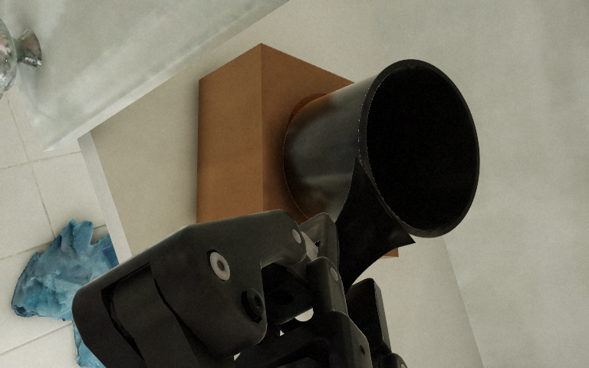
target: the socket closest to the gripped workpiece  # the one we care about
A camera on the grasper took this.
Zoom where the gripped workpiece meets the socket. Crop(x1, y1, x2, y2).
crop(210, 0, 480, 270)
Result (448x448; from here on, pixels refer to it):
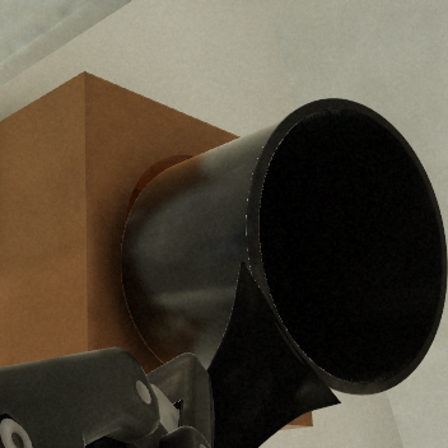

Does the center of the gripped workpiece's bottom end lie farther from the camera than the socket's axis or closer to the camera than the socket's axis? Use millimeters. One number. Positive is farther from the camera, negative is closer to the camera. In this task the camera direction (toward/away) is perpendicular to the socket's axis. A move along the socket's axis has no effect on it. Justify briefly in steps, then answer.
Leading end at (207, 273), socket at (206, 262)
Gap along the axis ≈ 7.1 mm
Pushed straight in, it lands at (191, 277)
Its miss has a component of 19.5 px closer to the camera
Scale that way ≈ 1.99 px/mm
Offset = 19.5 / 1.99 = 9.8 mm
Answer: -9.8

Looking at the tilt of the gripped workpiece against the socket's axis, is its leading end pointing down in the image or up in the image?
Up

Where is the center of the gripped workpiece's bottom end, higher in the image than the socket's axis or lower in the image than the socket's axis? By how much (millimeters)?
Lower, 3.3 mm

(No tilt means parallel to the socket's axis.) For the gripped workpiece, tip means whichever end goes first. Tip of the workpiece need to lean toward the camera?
Yes

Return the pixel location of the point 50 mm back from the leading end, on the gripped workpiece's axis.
(328, 250)

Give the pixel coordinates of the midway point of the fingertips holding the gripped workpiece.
(199, 435)

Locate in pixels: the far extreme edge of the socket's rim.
(269, 244)

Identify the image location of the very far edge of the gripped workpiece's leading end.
(281, 251)

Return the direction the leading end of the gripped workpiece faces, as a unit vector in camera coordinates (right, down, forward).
[-0.59, 0.09, 0.80]

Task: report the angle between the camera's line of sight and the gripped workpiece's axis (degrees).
41 degrees

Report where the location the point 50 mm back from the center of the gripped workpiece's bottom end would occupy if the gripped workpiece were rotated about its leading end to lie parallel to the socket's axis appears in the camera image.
(341, 234)
